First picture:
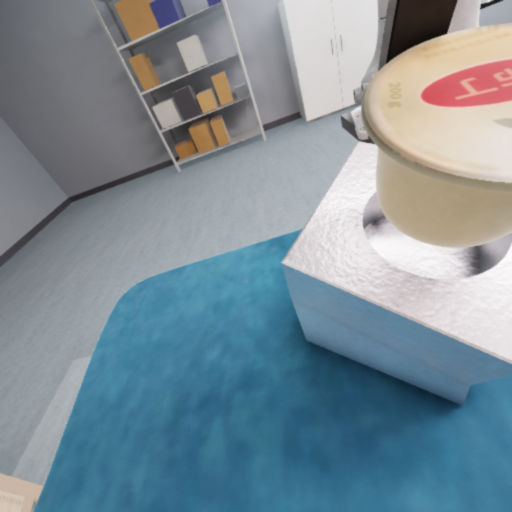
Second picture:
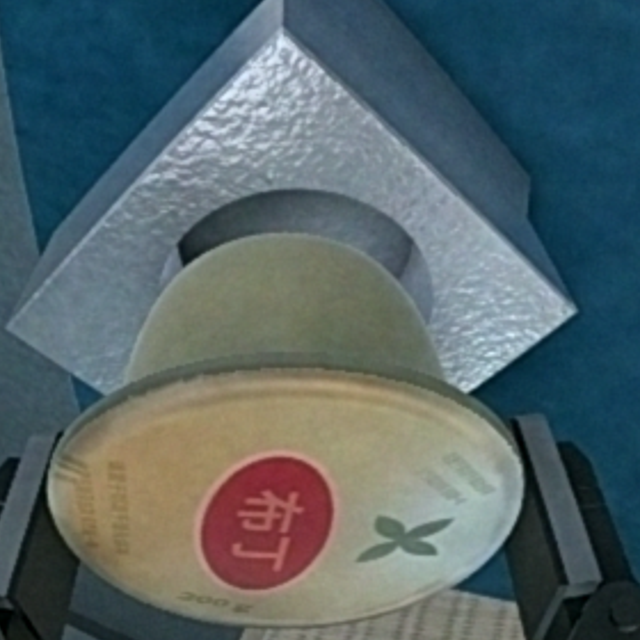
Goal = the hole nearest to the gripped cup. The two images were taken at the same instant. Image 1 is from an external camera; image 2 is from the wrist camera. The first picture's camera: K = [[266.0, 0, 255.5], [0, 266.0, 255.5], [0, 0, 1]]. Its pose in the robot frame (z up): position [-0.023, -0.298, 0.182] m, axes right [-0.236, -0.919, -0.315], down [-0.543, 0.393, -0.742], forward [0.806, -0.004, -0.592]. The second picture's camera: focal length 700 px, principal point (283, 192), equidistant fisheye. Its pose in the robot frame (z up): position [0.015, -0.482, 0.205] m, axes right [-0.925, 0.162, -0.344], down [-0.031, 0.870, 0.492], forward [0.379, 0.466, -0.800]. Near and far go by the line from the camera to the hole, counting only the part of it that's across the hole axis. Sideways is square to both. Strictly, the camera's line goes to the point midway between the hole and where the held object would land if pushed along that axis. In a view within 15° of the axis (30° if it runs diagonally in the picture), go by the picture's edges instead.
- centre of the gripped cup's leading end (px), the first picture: (442, 199)
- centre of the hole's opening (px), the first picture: (431, 221)
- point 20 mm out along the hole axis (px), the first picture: (447, 192)
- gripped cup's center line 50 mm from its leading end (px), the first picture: (500, 87)
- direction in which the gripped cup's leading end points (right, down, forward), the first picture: [0.24, 0.49, 0.84]
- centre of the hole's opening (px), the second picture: (296, 310)
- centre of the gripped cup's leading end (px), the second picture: (283, 334)
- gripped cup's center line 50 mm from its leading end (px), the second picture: (286, 535)
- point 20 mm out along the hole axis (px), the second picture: (297, 370)
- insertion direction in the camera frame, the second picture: [0.00, -0.47, 0.88]
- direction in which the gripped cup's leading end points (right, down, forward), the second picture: [-0.01, -0.50, 0.87]
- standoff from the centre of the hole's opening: 11.5 mm
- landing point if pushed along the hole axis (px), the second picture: (284, 301)
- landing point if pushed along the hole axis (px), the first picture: (433, 215)
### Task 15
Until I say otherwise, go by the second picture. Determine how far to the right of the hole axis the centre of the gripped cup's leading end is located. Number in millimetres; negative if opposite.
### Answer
-2.8
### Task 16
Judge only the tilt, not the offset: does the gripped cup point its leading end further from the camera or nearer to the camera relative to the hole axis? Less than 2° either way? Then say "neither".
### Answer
neither
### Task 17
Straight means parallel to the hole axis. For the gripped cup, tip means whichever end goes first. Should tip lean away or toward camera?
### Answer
away
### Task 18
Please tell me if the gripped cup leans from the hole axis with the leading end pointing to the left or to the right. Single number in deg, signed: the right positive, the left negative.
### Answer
-1
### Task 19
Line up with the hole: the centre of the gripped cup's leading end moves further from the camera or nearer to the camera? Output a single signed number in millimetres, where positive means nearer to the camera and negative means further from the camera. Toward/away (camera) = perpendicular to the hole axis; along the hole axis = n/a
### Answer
-2.6
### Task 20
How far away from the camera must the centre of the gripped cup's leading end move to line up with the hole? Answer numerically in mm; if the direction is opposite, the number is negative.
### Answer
+2.6
